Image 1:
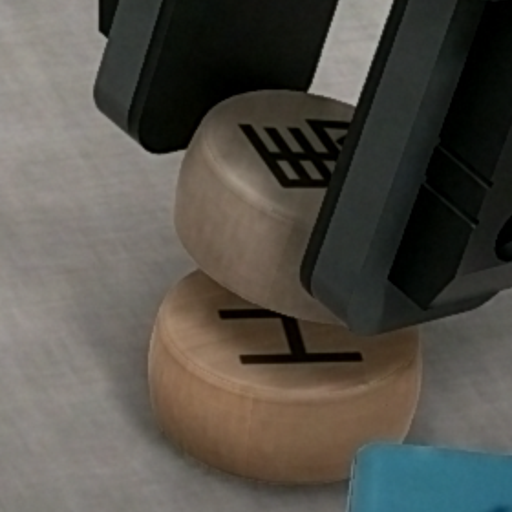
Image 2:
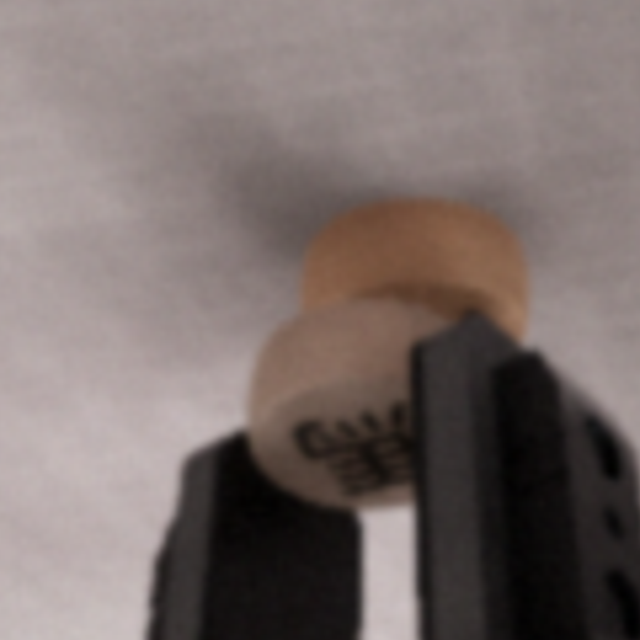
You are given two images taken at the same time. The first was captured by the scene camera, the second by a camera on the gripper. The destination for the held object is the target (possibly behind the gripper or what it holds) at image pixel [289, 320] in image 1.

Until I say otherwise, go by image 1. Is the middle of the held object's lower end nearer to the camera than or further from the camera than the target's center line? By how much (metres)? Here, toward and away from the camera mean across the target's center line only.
0.005 m further
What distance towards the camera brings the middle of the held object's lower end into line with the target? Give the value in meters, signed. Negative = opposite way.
0.005
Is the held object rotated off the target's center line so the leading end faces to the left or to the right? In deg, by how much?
12° left
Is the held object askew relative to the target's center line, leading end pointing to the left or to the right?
left
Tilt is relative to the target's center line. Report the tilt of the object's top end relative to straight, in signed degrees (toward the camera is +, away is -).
-2°
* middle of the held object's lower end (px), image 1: (296, 252)
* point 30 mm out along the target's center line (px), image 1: (316, 41)
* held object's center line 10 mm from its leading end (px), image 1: (326, 163)
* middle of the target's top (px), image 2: (416, 337)
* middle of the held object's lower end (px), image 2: (369, 369)
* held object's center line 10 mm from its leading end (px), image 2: (369, 446)
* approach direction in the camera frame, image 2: [-0.04, -0.90, 0.44]
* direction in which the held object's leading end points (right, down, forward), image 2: [-0.05, -0.79, 0.61]
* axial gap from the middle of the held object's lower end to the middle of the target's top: 0.004 m
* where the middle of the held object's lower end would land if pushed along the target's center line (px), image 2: (369, 335)
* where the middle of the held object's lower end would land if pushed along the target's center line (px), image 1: (292, 289)
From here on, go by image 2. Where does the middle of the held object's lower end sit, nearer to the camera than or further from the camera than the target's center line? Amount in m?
0.001 m nearer
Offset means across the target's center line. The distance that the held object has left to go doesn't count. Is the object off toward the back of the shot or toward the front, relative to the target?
Toward the front
